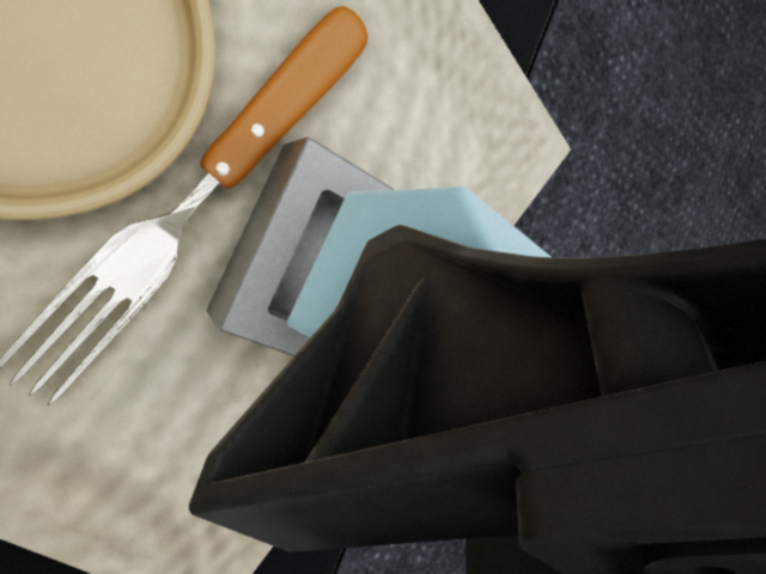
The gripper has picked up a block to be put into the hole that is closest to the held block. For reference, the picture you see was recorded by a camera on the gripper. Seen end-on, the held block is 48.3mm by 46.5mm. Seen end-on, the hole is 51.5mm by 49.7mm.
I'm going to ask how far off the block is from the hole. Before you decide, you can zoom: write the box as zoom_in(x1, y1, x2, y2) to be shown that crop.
zoom_in(170, 110, 470, 410)
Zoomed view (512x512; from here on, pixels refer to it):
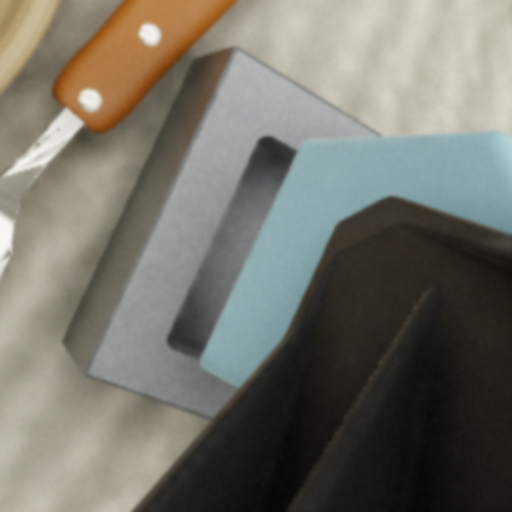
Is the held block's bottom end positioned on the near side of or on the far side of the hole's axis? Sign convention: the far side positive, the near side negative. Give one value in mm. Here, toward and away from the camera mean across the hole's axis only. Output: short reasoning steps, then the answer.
Leading end at (339,297), hole at (306,282)
Gap along the axis ≈ 24.4 mm
Pushed straight in, it lands at (294,280)
Its miss has a component of 12.8 px to the near side
Scale that way ≈ 3.95 px/mm
Offset = 12.8 / 3.95 = 3.2 mm
Final answer: -3.2
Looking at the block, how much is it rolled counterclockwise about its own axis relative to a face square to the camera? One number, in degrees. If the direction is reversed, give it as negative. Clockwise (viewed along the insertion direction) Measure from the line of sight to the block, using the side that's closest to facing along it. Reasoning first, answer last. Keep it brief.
Across its leading end, its midline runs from (290,406) to (386,193)
Square to the camera, that would run from (310,411) to (368,183)
So it's rolled about 12° clockwise
Final answer: -12
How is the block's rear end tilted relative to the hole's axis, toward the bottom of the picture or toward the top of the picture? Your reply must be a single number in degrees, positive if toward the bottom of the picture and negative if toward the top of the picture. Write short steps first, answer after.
Leading end at (339,297)
10 mm back along its center line: (366,304)
If it were straight, that would be at (361,306)
The difference has a component of 3.5 px toward the top of the picture
At about 5.16 px/mm, that's 3.5 / 5.16 = 0.7 mm
Its rear end leans asin(0.7 / 10) = 4° that way, so its leading end points toward the bottom of the picture
Final answer: -4
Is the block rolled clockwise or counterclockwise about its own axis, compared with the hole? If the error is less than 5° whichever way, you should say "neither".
neither
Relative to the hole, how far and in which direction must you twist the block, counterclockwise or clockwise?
Twist it 2° counterclockwise.
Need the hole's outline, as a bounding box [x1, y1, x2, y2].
[163, 131, 432, 416]
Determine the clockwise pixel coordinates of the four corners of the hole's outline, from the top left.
(262,131), (432,227), (346,416), (163,345)
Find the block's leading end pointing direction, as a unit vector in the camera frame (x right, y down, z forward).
[-0.56, -0.14, 0.82]
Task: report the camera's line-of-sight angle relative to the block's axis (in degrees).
33°
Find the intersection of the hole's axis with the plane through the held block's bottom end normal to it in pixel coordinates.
(353,299)
